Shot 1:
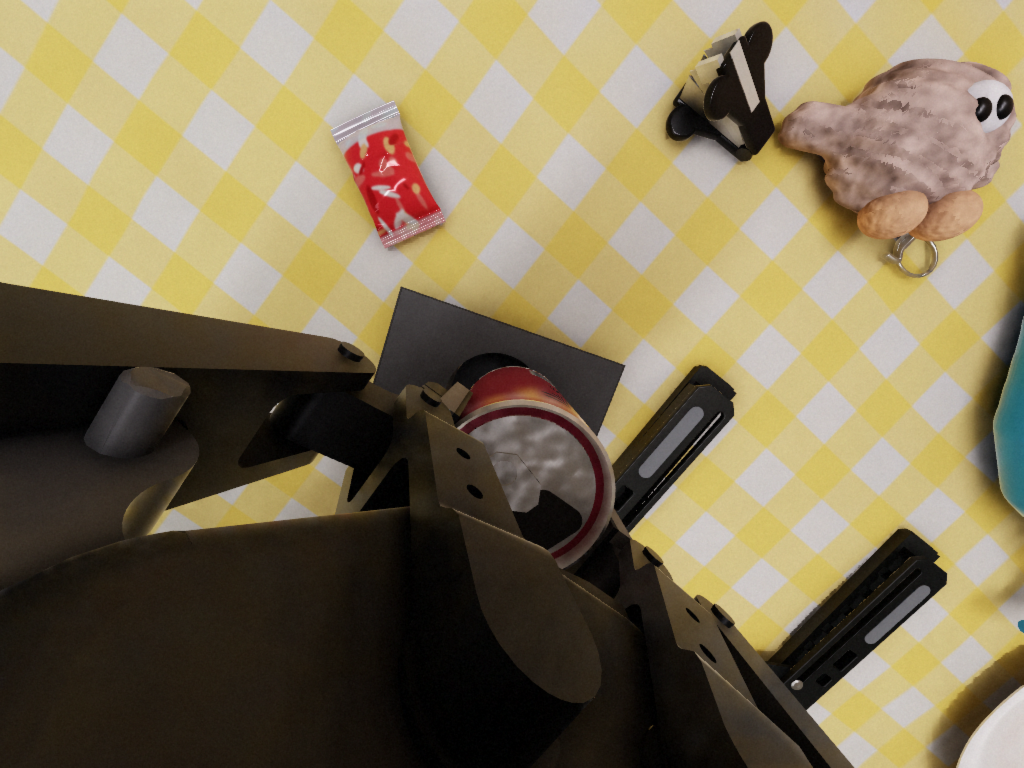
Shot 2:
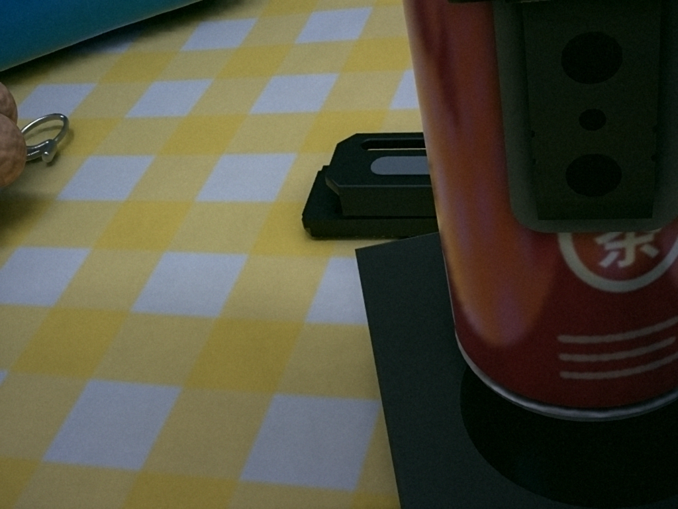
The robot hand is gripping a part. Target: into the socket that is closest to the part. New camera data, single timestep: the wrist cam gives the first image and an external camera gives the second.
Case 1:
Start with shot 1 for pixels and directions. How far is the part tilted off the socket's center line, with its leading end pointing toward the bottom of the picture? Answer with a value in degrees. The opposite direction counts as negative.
1
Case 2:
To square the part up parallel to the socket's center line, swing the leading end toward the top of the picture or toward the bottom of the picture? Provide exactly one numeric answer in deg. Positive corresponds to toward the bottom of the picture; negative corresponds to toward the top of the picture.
-1
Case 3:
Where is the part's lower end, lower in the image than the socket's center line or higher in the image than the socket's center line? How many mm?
lower, 5.3 mm
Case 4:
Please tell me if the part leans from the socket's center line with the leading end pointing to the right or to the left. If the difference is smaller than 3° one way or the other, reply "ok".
ok
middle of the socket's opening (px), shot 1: (493, 402)
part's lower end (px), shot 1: (513, 416)
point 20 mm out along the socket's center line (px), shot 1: (492, 411)
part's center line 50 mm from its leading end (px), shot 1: (515, 449)
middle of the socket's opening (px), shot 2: (594, 392)
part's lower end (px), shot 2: (585, 321)
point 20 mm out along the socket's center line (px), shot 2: (594, 317)
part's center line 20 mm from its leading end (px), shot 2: (583, 243)
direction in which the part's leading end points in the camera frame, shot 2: [0.19, 0.75, 0.63]
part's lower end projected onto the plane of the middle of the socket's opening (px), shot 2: (586, 349)
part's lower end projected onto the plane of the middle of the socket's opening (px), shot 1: (512, 412)
